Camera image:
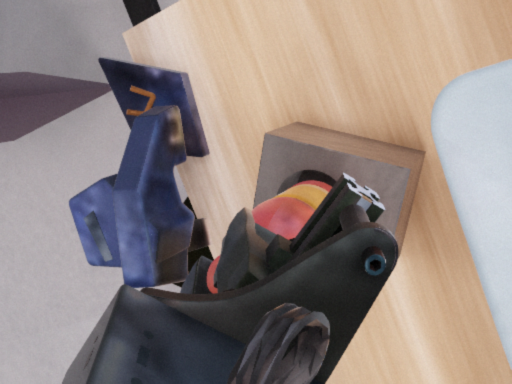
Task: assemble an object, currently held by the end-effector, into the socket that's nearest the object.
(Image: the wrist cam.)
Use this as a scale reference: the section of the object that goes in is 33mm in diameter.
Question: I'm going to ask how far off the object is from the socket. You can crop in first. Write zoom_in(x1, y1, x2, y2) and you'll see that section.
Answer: zoom_in(250, 140, 400, 290)
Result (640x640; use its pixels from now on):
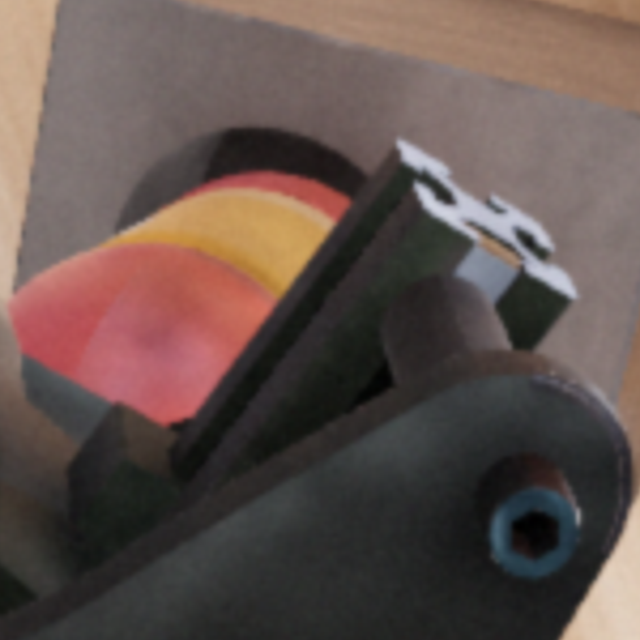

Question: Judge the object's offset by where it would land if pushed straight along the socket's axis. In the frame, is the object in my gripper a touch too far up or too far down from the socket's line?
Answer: down

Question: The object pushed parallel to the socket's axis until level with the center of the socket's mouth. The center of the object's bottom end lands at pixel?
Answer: [281, 310]

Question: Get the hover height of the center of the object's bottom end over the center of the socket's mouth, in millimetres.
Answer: 3.4 mm

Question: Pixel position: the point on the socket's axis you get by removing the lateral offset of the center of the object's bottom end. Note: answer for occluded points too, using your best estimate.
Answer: [251, 296]

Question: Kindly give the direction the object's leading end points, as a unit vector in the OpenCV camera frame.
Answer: [0.31, -0.15, 0.94]

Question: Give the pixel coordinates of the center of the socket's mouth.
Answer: [261, 288]

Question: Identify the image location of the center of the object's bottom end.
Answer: [271, 318]

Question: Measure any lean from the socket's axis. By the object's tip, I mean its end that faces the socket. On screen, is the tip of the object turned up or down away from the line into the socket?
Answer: down

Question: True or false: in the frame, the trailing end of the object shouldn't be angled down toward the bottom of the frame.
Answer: False

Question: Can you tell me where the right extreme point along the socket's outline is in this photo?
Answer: [422, 307]
